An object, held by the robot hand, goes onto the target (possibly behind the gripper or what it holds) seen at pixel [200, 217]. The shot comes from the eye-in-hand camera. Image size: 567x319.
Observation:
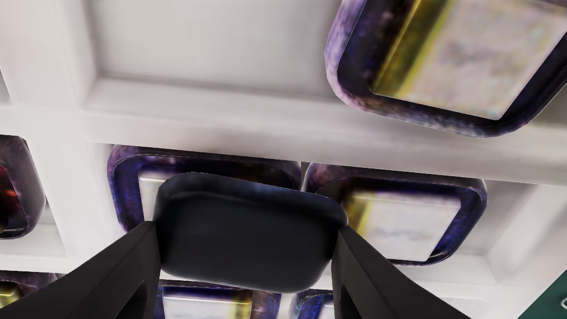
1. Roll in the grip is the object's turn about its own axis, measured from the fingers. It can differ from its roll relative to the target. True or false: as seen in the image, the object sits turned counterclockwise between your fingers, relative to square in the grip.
False

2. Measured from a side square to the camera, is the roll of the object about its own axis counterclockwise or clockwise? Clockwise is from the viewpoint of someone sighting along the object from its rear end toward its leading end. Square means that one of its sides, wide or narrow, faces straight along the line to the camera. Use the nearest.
Clockwise

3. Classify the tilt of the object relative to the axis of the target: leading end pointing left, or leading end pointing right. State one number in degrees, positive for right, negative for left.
1

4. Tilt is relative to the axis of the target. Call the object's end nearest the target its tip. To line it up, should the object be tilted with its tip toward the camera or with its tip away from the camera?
Tilt it 4° with its tip toward the camera.

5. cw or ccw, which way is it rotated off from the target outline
cw

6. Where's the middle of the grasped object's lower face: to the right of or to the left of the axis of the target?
Right
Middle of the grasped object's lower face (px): x=246, y=236
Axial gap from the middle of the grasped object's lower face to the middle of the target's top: 5 mm
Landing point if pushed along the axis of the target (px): x=247, y=221
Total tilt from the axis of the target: 4 degrees
